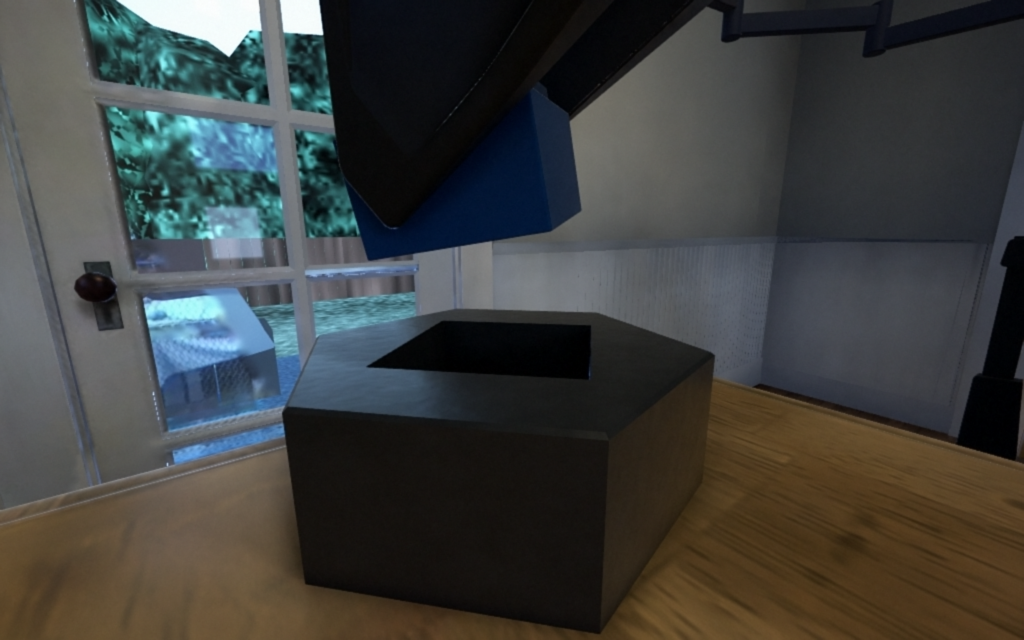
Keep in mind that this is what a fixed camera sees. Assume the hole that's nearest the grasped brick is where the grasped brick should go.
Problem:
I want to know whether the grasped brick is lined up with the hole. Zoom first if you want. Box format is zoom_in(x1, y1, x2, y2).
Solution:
zoom_in(260, 40, 740, 520)
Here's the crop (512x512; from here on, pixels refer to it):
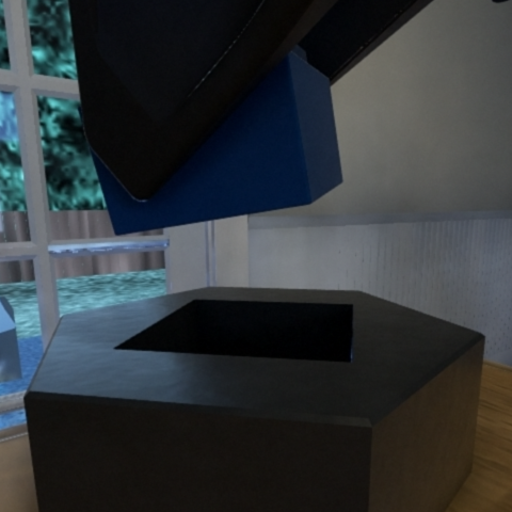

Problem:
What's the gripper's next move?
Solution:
Tilt the grasped brick's top 10.6° right and 4.2° farther from the camera, pivoting on its leading end. Twist it 6.8° counterclockwise, as seen from its top. Move the grasped brick 1.7 mm right and 1.7 mm closer to the camera. Then slide it straight in.

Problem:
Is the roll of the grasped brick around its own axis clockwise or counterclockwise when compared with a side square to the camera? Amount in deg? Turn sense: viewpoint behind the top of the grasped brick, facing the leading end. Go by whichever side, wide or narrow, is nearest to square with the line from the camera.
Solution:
Clockwise, 21.4°

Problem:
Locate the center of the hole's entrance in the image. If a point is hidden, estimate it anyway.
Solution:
[253, 322]

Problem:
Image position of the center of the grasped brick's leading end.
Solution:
[242, 206]

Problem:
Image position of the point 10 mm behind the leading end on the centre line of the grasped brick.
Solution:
[230, 148]

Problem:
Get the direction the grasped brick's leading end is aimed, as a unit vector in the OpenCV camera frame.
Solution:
[0.19, 0.94, 0.29]

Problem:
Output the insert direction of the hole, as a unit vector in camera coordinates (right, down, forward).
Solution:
[0.01, 0.98, 0.21]

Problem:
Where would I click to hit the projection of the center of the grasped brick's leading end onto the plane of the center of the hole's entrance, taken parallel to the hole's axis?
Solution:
[244, 320]
